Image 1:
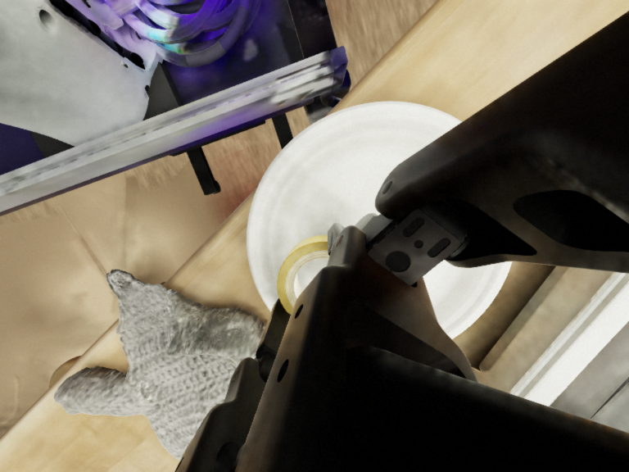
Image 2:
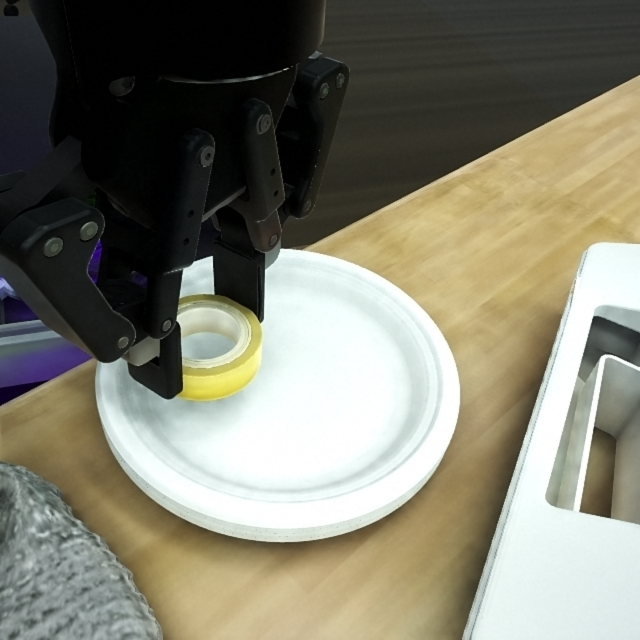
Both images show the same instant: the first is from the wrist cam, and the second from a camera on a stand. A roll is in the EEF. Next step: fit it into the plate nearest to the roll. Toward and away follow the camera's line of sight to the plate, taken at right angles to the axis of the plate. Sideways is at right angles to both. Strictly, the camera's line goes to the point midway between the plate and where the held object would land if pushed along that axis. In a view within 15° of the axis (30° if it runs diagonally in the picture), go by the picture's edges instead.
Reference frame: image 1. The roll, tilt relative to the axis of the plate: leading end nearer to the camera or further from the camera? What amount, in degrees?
further, 1°
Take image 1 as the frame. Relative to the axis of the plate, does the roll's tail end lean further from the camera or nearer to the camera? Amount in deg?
nearer, 1°
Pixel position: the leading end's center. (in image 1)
(323, 275)
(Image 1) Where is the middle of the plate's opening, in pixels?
(379, 251)
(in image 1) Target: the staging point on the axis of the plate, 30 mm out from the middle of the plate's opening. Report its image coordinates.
(398, 271)
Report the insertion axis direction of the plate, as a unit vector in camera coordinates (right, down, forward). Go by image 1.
[0.03, -0.22, 0.97]
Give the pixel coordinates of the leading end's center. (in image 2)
(204, 357)
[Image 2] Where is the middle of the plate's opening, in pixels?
(283, 357)
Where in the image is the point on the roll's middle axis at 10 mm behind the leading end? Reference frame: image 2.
(204, 340)
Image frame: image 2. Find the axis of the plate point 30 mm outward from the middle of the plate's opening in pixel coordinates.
(287, 306)
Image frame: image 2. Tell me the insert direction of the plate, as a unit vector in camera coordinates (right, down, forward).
[-0.10, 0.71, 0.70]
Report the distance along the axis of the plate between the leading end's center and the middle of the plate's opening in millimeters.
9.2 mm
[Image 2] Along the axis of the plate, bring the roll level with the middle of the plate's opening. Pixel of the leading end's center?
(205, 372)
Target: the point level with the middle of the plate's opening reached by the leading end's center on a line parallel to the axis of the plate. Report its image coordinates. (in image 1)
(323, 269)
